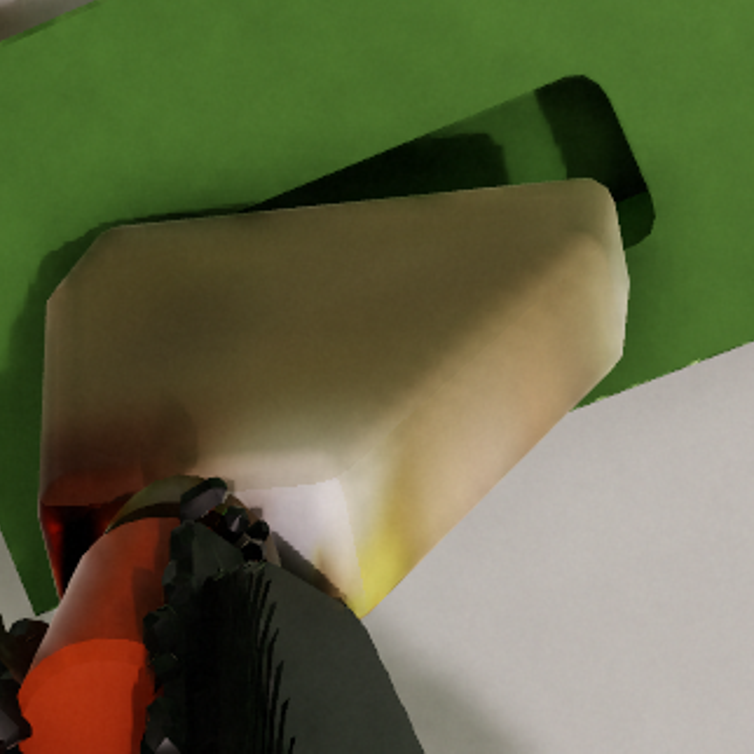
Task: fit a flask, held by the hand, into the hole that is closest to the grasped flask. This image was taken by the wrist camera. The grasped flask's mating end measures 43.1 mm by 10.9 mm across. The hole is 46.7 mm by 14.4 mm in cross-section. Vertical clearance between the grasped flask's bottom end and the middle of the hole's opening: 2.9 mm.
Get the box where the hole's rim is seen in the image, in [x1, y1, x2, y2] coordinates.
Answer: [73, 64, 667, 441]

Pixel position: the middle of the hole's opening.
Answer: x=363, y=257

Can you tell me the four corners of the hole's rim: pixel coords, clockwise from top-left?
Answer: x=73, y=279, x=594, y=64, x=667, y=234, x=141, y=441

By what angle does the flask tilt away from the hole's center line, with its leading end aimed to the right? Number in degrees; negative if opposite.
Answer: +3

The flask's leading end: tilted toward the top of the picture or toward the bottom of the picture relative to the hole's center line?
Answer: up

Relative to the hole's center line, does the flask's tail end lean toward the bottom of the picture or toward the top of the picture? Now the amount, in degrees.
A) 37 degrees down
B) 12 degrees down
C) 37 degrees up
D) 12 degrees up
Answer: B

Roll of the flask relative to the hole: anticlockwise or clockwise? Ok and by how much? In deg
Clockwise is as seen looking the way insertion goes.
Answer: 14 degrees clockwise

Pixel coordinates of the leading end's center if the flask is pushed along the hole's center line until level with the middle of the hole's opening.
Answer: x=366, y=249

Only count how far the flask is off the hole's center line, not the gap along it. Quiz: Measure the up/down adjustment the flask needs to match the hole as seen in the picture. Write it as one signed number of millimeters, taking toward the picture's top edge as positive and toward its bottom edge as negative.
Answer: -1 mm

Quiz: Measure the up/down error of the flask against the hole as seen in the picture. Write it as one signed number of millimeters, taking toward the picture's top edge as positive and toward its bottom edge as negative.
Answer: +1 mm

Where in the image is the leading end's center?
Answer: x=359, y=257

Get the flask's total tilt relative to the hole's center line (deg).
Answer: 12
